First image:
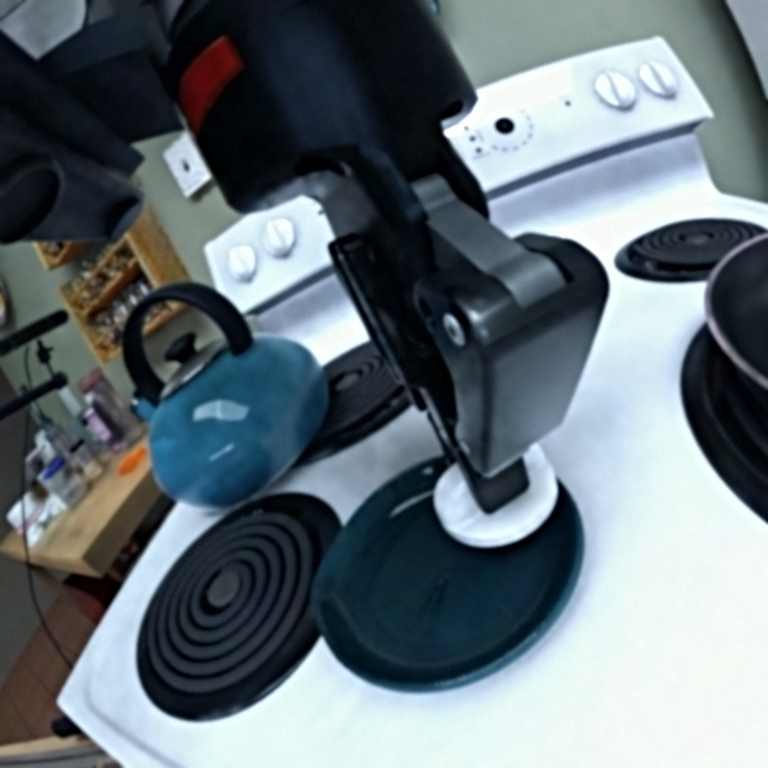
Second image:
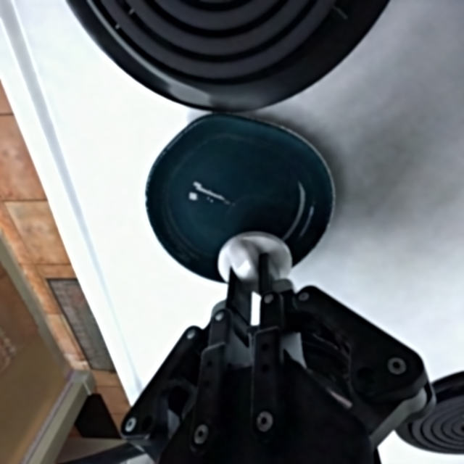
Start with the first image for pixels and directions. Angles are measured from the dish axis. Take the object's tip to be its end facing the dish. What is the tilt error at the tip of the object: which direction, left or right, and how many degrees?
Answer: Left, 4°
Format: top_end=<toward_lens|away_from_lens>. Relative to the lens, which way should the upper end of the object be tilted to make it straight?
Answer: top_end=away_from_lens
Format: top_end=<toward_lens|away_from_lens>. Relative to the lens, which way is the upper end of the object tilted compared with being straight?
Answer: top_end=toward_lens
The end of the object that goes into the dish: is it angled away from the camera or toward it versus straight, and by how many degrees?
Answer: Away from the camera, 2°
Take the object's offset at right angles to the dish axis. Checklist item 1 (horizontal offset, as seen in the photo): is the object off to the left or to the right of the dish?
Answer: Right
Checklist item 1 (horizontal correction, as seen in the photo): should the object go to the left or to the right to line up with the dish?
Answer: Left
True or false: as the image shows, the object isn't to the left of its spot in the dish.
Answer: True
